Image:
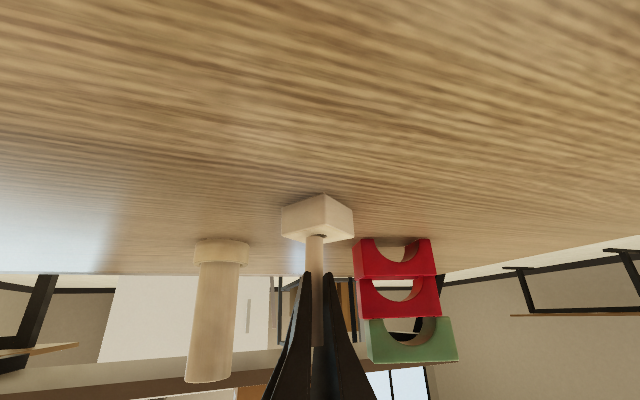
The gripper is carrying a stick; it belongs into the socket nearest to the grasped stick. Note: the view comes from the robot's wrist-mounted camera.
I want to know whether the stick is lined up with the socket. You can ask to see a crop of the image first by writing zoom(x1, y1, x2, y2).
zoom(260, 210, 360, 310)
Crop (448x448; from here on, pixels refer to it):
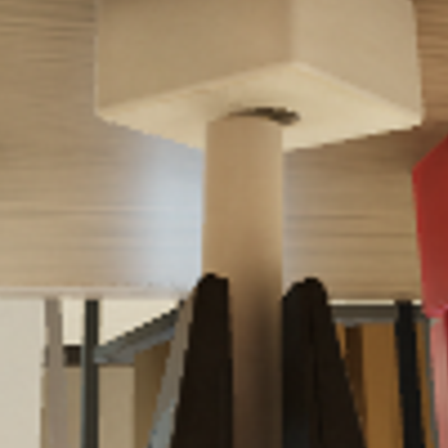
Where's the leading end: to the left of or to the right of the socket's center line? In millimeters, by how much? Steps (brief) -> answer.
Leading end at [243, 125], socket at [259, 120]
Gap along the axis ≈ 2.1 mm
Pushed straight in, it lands at [243, 107]
Its miss has a component of 16.4 px to the left
Scale that way ≈ 8.51 px/mm
Offset = 16.4 / 8.51 = 1.9 mm
=> 1.9 mm left
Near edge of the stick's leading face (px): [242, 115]
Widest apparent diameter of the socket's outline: 79 px
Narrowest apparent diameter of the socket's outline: 21 px
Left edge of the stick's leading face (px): [204, 125]
